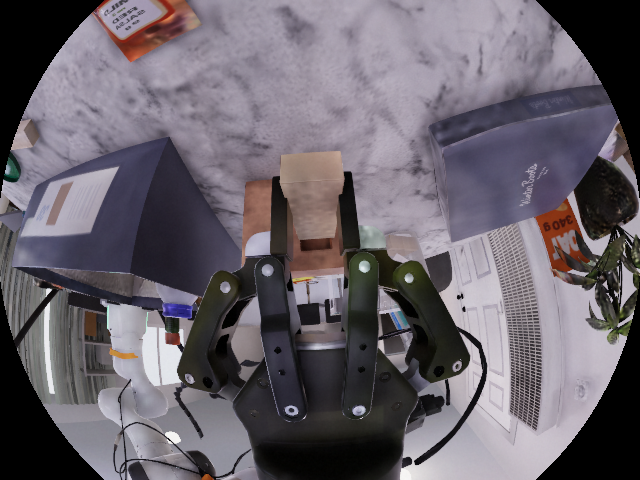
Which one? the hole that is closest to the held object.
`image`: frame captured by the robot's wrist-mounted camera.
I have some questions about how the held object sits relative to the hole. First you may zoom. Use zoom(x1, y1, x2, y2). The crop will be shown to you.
zoom(210, 130, 390, 310)
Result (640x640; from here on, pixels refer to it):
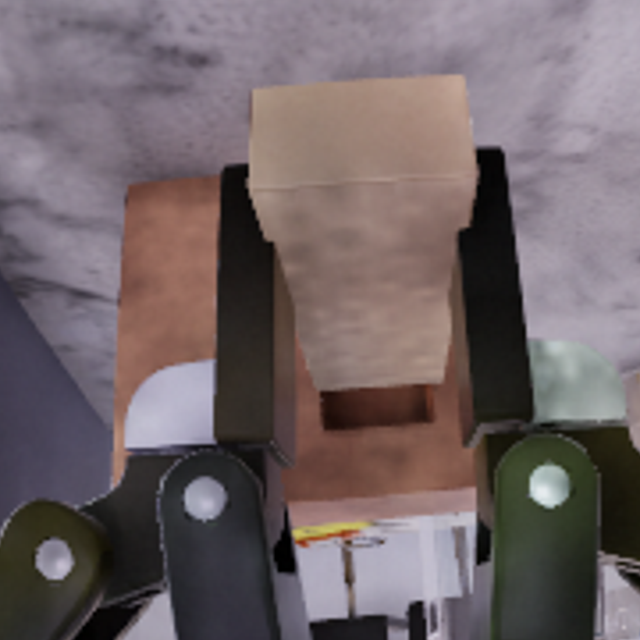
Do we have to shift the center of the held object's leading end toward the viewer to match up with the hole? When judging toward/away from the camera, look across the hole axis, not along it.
no
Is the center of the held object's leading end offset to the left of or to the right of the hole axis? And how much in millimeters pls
0.5 mm left
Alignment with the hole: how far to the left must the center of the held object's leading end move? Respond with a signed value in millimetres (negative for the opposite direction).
-0.5
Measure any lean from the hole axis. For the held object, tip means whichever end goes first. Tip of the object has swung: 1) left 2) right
2
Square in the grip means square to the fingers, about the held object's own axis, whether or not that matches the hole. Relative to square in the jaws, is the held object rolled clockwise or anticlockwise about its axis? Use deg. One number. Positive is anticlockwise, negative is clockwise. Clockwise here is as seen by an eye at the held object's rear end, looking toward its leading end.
1
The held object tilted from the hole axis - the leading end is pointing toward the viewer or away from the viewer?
away
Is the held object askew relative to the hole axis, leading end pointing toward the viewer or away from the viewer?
away
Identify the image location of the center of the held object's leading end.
(377,352)
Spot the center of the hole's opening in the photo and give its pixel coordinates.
(376,393)
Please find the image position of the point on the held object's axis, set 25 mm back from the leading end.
(373,302)
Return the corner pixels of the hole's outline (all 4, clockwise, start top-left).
(317,365), (427,357), (436,422), (322,431)
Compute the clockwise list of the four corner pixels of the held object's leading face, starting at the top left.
(313,322), (437,314), (443,383), (315,391)
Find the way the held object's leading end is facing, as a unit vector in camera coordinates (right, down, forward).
[0.01, 0.29, 0.96]
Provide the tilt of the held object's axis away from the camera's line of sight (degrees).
20
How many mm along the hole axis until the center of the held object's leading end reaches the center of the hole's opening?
41.7 mm
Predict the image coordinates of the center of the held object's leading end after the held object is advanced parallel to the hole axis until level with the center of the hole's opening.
(371,421)
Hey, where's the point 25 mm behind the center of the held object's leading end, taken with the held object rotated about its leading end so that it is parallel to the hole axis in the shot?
(382,292)
